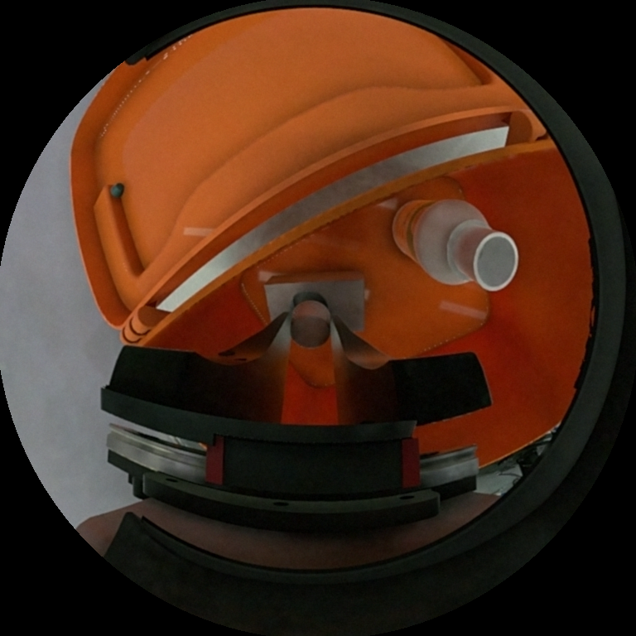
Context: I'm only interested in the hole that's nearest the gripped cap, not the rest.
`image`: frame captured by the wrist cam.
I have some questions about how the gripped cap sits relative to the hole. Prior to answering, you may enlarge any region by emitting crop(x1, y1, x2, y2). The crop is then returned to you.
crop(260, 260, 360, 360)
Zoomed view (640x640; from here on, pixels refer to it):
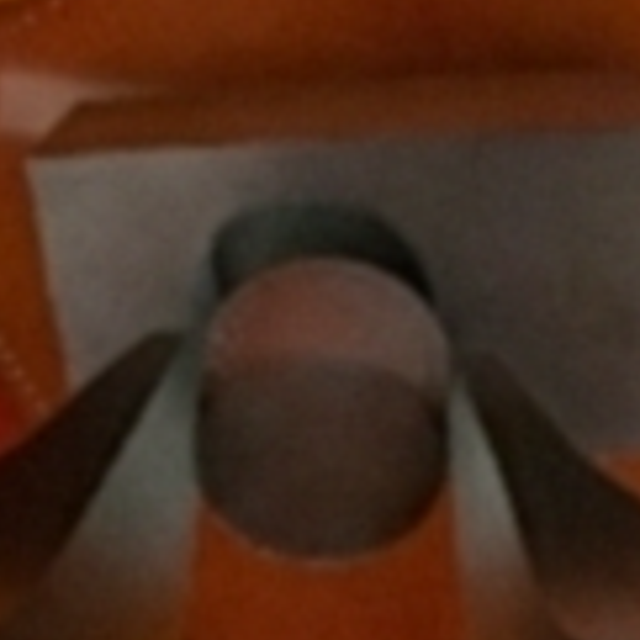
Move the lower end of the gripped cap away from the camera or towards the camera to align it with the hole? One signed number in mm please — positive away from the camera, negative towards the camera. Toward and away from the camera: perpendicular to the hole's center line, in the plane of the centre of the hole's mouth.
-4.1
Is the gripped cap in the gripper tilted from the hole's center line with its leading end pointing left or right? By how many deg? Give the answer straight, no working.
left, 6°
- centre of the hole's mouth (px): (310, 309)
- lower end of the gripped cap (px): (325, 368)
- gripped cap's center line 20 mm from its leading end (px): (318, 464)
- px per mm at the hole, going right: 8.5
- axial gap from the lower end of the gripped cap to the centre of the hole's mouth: 5.1 mm
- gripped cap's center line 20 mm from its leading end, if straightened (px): (298, 460)
